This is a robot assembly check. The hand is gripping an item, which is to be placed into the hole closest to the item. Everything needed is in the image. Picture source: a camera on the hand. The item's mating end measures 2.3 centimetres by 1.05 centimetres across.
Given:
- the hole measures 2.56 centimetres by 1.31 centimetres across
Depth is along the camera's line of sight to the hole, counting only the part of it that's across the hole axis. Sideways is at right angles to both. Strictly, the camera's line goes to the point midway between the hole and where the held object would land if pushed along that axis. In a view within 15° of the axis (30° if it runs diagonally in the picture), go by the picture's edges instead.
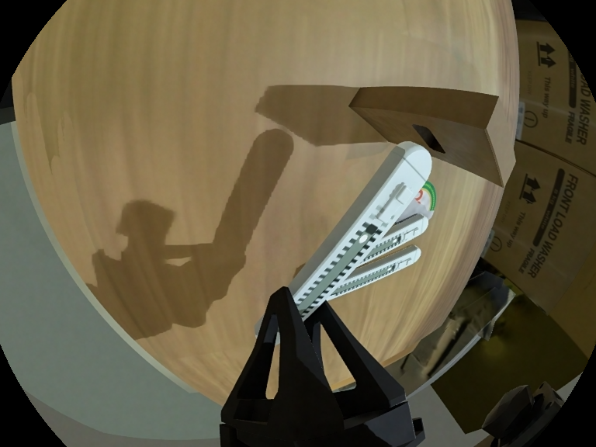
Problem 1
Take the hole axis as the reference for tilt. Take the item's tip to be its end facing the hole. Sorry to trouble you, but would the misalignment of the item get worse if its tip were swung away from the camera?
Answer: No
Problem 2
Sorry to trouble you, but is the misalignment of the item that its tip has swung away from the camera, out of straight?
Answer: No
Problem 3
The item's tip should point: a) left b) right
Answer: a
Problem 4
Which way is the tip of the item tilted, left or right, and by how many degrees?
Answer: Right, 4.4 degrees
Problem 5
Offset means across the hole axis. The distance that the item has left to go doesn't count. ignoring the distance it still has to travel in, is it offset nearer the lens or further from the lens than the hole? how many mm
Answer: nearer the lens, 21 mm
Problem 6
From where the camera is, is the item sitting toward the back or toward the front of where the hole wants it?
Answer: front
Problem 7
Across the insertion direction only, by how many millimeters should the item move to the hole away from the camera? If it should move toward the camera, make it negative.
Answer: +21 mm
